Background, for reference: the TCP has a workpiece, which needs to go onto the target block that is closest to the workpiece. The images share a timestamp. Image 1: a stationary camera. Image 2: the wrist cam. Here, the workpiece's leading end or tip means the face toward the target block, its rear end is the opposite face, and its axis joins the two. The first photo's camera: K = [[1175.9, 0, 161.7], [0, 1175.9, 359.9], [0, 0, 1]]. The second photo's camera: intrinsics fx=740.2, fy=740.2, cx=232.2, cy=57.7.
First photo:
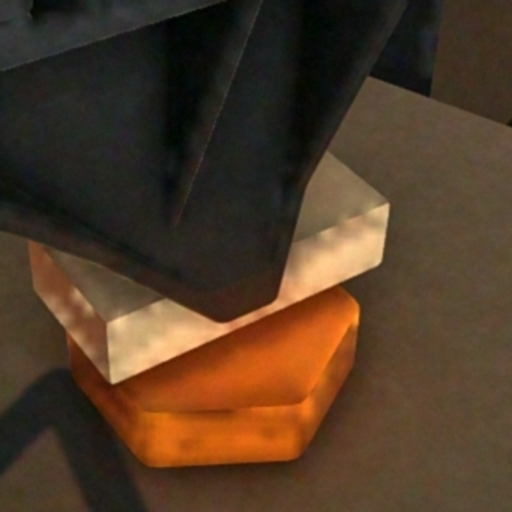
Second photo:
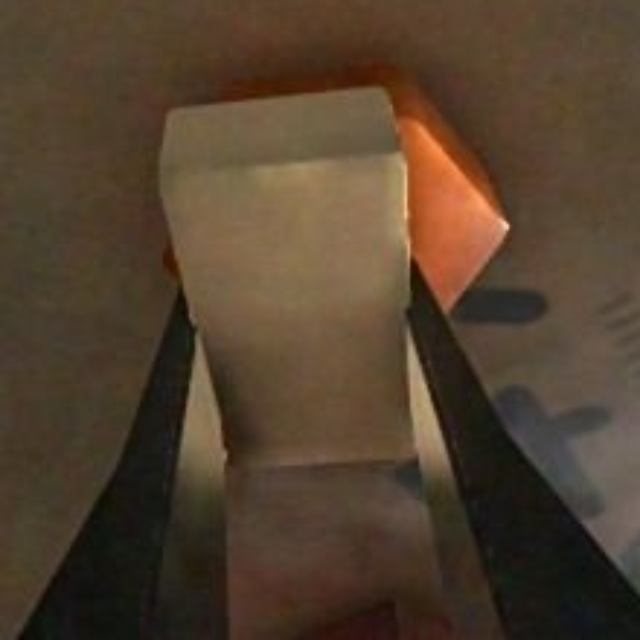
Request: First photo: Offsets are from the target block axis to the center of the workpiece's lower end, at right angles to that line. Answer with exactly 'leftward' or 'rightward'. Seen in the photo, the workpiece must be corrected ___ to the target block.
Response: rightward
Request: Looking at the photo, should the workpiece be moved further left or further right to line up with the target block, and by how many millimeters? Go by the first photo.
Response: Further right, 0.8 mm
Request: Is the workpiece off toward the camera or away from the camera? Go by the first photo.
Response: away from the camera
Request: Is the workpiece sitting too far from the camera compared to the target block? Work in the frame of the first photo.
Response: Yes
